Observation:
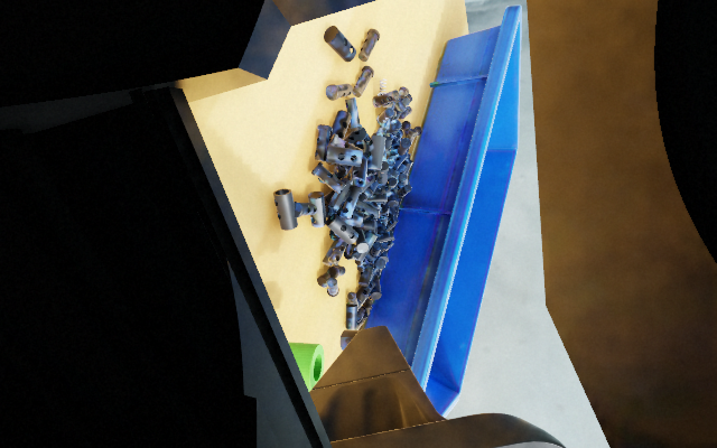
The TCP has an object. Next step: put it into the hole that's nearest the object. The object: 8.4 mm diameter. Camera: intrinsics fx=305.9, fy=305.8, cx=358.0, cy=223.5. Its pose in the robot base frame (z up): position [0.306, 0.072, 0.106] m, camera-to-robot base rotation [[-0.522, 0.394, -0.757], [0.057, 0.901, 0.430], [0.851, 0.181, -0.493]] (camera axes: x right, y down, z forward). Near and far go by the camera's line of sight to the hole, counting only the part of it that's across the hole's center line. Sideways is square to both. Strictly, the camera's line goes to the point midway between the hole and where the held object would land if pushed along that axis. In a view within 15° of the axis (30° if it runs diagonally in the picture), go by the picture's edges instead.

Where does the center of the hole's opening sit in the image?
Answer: (317, 367)
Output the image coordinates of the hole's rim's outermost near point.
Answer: (313, 367)
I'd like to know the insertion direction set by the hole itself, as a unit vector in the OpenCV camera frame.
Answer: [-0.98, 0.02, 0.20]
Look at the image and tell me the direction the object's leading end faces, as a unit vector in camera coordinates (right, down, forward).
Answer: [-0.90, 0.10, 0.42]
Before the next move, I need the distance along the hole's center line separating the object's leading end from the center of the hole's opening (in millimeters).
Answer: 14.2 mm
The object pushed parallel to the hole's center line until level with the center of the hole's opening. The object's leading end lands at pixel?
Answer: (311, 338)
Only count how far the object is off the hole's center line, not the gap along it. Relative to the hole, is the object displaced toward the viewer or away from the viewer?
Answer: Toward the viewer
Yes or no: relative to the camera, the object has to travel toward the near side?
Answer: No
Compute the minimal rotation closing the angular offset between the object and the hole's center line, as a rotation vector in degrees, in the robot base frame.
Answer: [-9, -10, -4]
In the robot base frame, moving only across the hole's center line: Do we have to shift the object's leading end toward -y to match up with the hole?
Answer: no
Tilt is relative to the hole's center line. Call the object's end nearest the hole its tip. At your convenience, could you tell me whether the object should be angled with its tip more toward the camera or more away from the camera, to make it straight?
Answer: Toward
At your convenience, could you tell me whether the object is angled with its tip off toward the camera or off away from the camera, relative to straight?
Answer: Away
